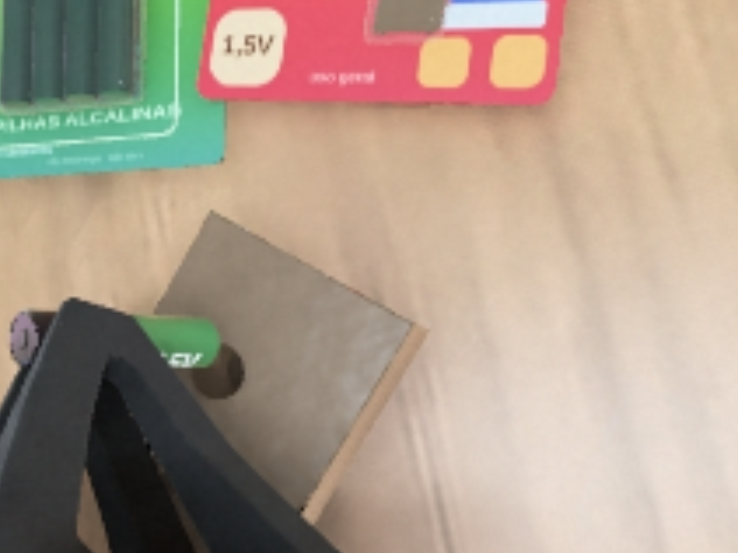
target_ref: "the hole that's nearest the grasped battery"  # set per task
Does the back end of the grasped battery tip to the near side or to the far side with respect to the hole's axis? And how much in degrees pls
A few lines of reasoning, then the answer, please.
Leading end at [203, 342]
30 mm back along its center line: [85, 339]
If it were straight, that would be at [147, 338]
The difference has a component of 70.2 px to the far side
At about 5.07 px/mm, that's 70.2 / 5.07 = 13.8 mm
Its back end leans asin(13.8 / 30) = 27° that way, so its leading end points to the near side
Final answer: Far side, 27 deg
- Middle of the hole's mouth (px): [217, 371]
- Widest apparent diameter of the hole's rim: 57 px
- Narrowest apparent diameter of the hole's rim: 53 px
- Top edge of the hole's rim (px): [217, 342]
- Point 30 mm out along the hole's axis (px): [165, 372]
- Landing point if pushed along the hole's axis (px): [210, 343]
